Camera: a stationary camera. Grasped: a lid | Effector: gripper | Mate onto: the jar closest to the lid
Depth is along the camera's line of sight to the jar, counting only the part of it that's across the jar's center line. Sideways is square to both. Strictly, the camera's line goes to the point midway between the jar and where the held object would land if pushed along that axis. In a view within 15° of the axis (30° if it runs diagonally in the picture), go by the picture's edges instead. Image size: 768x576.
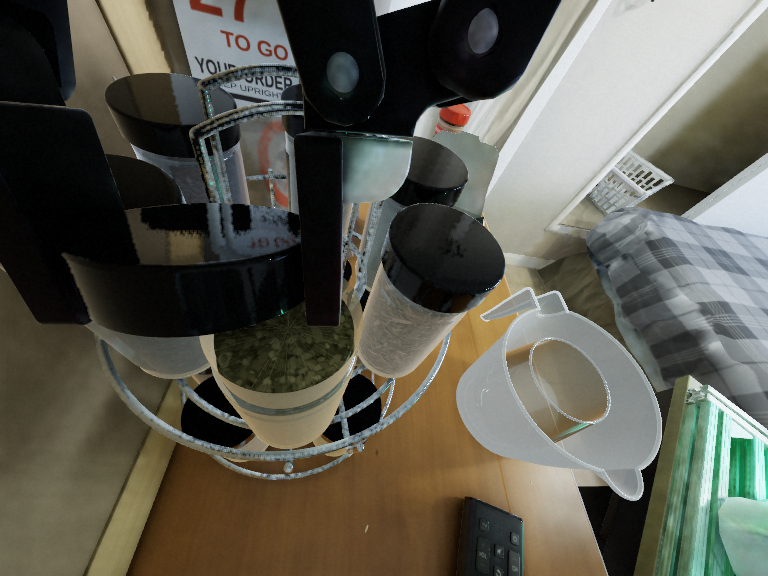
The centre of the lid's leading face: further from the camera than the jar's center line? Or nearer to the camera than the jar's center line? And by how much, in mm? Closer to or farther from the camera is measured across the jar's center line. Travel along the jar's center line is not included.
Further, 9.9 mm

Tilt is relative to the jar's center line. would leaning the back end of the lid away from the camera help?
no

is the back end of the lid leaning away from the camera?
yes

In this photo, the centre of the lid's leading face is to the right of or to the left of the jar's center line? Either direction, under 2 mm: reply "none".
Left

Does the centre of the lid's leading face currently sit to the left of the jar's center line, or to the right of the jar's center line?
Left
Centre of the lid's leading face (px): [219, 278]
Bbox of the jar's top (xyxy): [213, 275, 353, 396]
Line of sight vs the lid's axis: 65 degrees
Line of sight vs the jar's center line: 27 degrees
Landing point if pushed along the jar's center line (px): [232, 310]
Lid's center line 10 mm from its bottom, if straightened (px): [208, 249]
